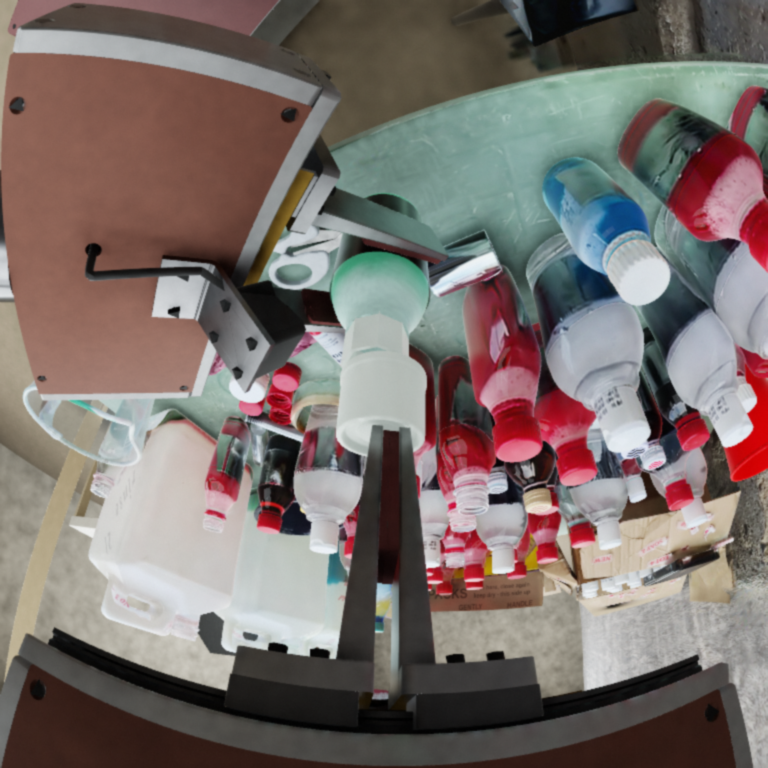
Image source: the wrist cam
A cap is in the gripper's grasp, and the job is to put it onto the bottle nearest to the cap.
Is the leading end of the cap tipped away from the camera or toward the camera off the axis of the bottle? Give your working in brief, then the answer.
If it were straight, the cap would be seen about 49° from end-on
It's seen about 53° from end-on
Its tail end leans 53 - 49 = 4° away from the camera, so its leading end points toward the camera
=> toward
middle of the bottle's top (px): (374, 368)
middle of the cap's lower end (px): (383, 376)
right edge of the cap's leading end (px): (426, 379)
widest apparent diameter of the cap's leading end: 86 px
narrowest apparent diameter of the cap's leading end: 52 px
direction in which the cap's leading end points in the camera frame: [0.04, -0.81, 0.59]
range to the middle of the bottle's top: 14.5 cm
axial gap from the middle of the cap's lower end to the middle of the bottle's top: 5.3 mm
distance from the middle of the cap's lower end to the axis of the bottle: 3.9 mm
